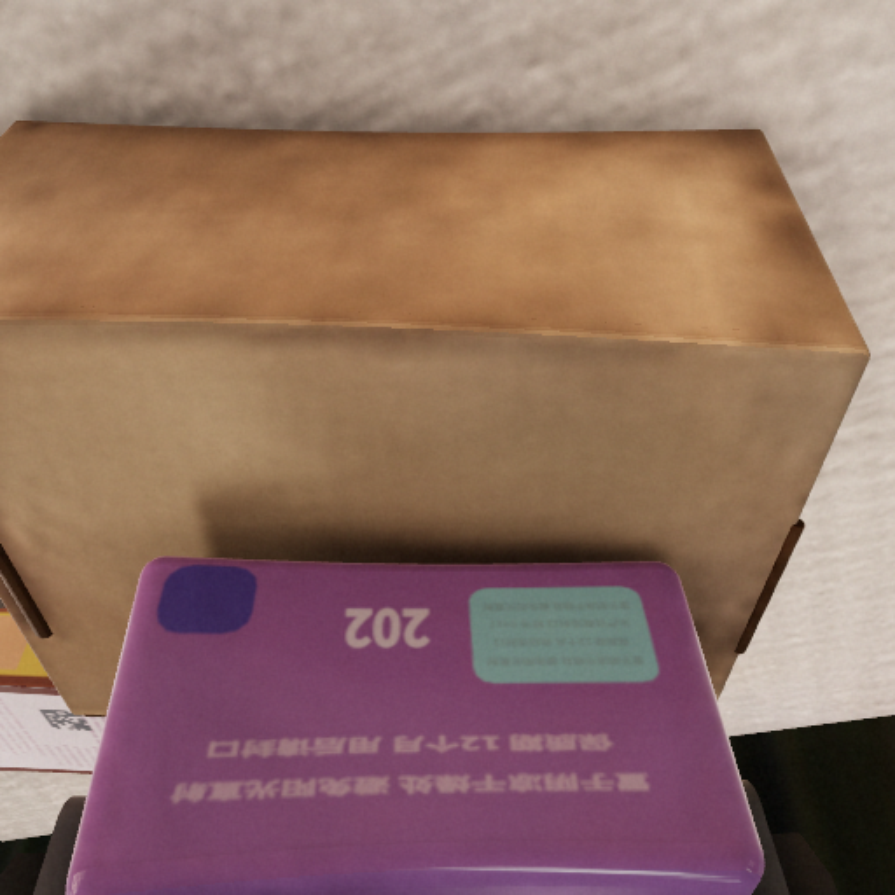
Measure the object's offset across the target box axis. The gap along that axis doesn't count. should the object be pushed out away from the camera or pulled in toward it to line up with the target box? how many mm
pulled in toward the camera, 14.6 mm
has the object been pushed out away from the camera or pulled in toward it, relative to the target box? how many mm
pushed out away from the camera, 14.6 mm
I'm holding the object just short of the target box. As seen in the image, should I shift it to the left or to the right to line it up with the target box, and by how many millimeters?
To the left, 8.9 mm
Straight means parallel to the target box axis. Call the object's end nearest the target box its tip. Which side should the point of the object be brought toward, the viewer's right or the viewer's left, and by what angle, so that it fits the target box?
The viewer's right, 5°
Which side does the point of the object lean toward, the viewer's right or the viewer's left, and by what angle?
The viewer's left, 5°
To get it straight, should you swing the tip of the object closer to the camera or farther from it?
closer
